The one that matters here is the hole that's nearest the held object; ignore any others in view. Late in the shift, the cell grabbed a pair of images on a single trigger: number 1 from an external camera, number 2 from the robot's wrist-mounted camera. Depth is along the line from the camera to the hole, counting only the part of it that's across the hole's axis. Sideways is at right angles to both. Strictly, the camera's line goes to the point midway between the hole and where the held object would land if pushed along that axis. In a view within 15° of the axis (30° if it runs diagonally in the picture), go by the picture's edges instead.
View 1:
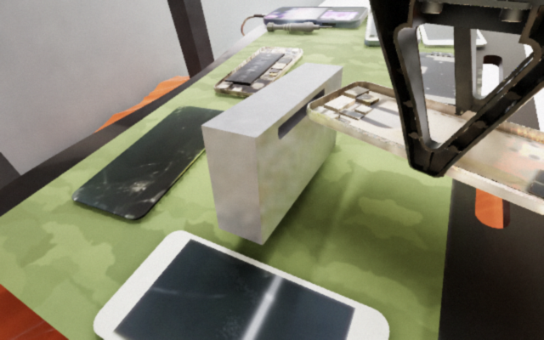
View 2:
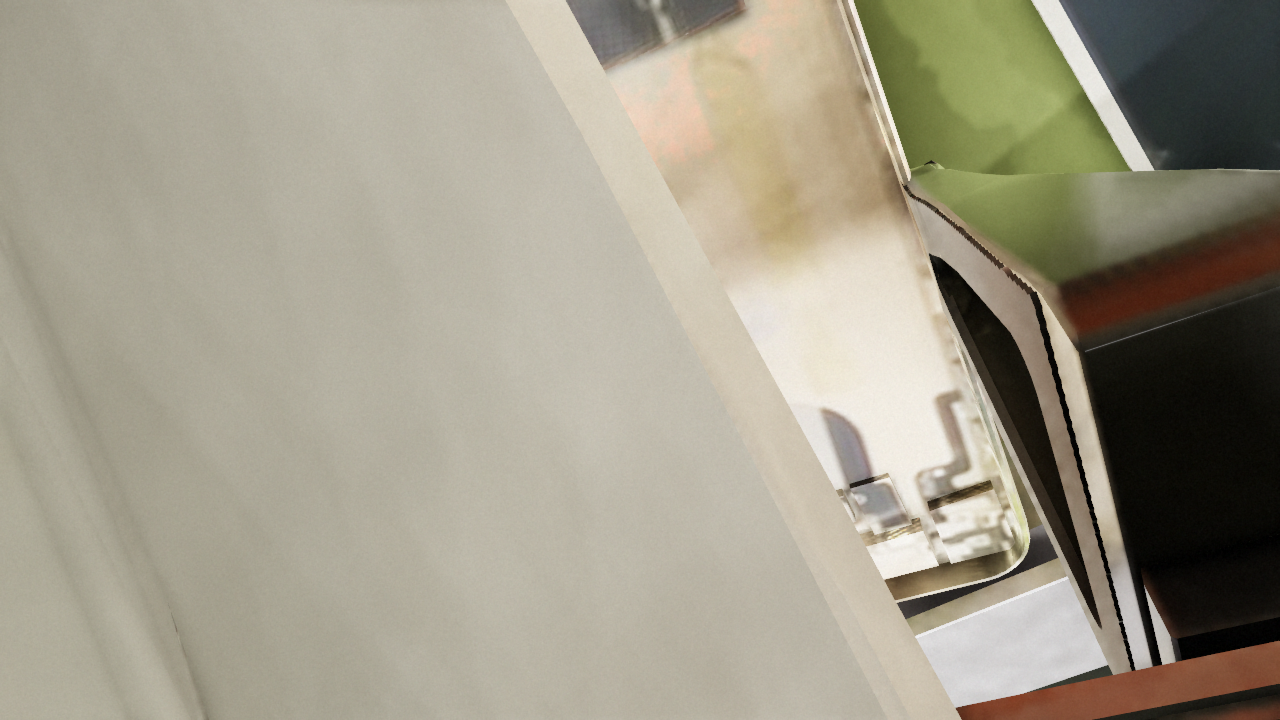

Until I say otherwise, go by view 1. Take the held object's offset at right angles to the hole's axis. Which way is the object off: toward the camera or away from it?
Away from the camera, 25 mm.
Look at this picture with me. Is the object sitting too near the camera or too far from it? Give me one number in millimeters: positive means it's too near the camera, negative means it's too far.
-25 mm
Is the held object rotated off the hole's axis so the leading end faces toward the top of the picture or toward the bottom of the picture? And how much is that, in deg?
10° up
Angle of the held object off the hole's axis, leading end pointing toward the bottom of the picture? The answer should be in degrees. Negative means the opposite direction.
-10
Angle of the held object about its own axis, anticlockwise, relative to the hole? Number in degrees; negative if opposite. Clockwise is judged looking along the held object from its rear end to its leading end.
+1
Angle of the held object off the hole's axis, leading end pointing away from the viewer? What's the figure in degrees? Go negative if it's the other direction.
+12
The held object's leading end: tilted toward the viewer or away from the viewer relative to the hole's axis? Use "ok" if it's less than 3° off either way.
Away
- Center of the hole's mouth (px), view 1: (304, 111)
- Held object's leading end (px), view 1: (331, 95)
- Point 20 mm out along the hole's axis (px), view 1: (338, 116)
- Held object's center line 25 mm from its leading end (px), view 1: (367, 107)
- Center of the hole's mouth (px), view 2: (1011, 556)
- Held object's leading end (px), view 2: (859, 600)
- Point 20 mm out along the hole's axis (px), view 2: (957, 498)
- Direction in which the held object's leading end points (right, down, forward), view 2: [0.44, 0.75, 0.50]
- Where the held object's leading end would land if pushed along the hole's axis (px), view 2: (878, 617)
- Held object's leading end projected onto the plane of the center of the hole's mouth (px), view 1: (321, 94)
